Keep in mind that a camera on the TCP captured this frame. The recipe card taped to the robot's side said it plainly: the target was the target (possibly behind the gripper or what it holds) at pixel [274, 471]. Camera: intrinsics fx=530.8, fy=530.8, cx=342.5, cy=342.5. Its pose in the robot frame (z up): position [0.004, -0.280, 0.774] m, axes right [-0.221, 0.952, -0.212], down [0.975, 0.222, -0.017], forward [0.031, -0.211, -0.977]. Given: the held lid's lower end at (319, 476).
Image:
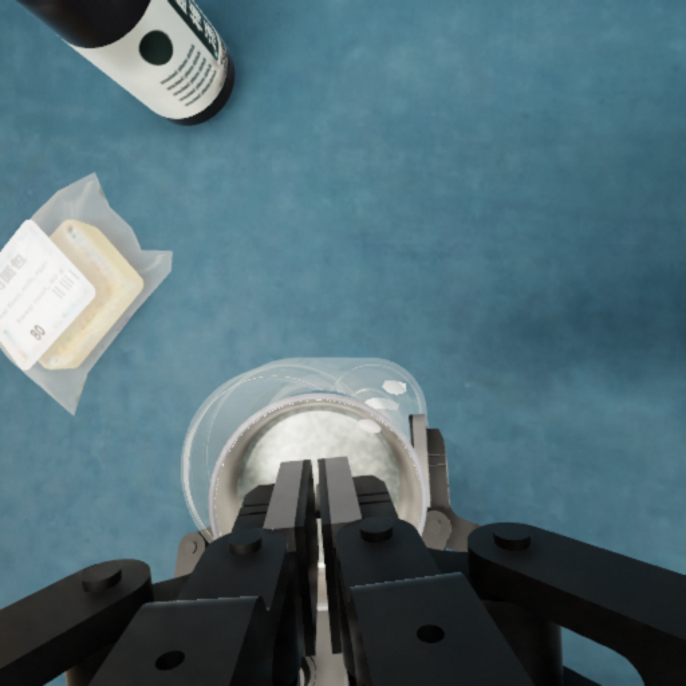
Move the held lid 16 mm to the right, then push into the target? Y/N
No. That move goes the wrong way. Swing the held lid's back end 14 degrees to the left and 2 degrees toward the top of the picture, pivoting on its leading end. Move the held lid 16 mm to the left. Then slide it straight in.
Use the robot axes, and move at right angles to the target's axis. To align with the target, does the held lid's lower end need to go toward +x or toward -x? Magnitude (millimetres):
+x, 5 mm
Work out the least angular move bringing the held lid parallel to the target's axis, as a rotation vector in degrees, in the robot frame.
[14, 1, 0]
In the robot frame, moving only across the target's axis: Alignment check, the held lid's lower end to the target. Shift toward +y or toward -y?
-y
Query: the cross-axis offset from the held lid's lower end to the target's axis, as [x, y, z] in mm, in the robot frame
[4.7, -15.0, 0.0]
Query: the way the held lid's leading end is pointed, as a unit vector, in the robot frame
[0.01, -0.25, -0.97]
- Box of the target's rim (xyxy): [191, 380, 365, 564]
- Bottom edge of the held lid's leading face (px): (319, 563)
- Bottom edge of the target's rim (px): (274, 564)
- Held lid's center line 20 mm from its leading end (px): (318, 500)
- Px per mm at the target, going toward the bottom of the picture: 3.4
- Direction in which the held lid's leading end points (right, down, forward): [-0.03, -0.02, 1.00]
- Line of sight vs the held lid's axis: 16 degrees
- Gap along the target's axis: 8 mm
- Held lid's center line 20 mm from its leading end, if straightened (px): (297, 496)
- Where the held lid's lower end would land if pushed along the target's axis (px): (326, 470)
